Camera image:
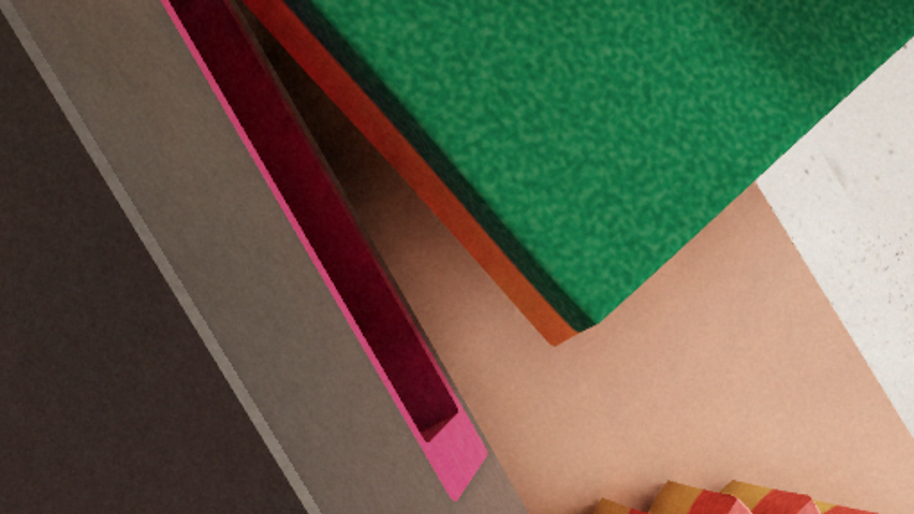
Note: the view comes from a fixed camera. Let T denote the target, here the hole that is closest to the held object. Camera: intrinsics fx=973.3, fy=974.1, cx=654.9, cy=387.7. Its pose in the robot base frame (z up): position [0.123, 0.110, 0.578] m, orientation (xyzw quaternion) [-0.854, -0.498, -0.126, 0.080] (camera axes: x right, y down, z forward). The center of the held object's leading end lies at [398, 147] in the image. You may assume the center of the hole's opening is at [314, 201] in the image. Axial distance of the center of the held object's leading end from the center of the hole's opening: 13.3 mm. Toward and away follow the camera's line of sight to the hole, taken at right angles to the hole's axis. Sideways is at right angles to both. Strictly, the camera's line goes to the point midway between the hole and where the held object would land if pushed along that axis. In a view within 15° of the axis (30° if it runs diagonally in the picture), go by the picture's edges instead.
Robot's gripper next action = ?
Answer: Swing the held object's tail end 7 deg toward the bottom of the picture and 28 deg toward the viewer, pivoting on its leading end. Move the held object 0.8 mm toward the bottom of the picture. Then slide it straight in.

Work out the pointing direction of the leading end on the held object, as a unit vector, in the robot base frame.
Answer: [0.20, -0.97, 0.11]

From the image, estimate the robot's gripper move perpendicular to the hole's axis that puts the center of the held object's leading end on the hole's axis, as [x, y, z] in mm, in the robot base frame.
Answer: [0.8, 0.0, 0.1]

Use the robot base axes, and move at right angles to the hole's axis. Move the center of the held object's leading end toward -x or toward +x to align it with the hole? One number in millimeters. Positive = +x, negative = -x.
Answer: +0.8

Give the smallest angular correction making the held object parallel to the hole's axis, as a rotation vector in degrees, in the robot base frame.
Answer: [26, 4, -11]

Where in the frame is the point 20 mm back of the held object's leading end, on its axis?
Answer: [509, 64]

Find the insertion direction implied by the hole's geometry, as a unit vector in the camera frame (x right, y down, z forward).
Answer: [-0.88, 0.47, 0.07]

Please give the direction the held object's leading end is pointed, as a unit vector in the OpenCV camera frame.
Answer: [-0.68, 0.65, -0.33]

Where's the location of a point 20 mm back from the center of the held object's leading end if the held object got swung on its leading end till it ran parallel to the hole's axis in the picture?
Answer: [531, 73]
